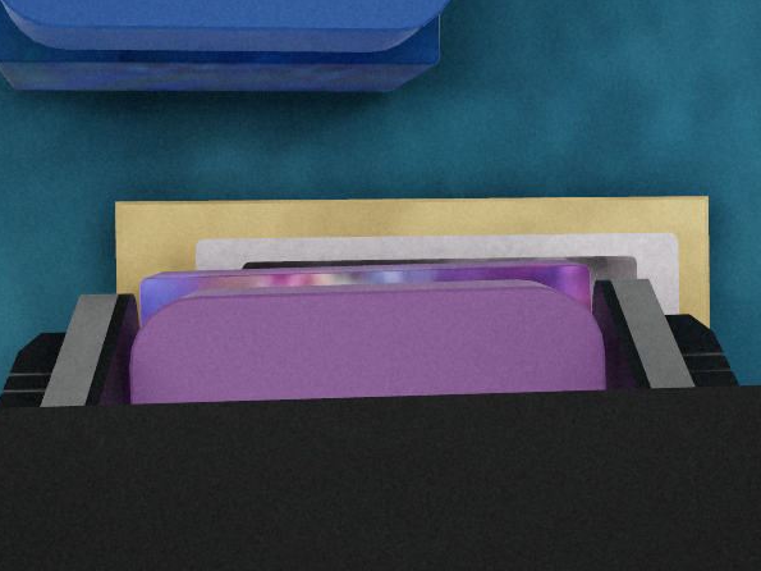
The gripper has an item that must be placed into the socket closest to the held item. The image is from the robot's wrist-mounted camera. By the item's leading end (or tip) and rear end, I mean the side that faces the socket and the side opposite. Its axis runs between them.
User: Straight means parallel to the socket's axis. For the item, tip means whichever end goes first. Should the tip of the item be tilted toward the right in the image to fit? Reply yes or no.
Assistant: no

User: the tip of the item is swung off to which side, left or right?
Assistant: right

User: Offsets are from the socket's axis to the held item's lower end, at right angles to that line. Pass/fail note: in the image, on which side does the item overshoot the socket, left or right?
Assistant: Left

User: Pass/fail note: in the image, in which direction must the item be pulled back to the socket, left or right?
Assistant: Right

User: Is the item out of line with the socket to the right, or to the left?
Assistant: left
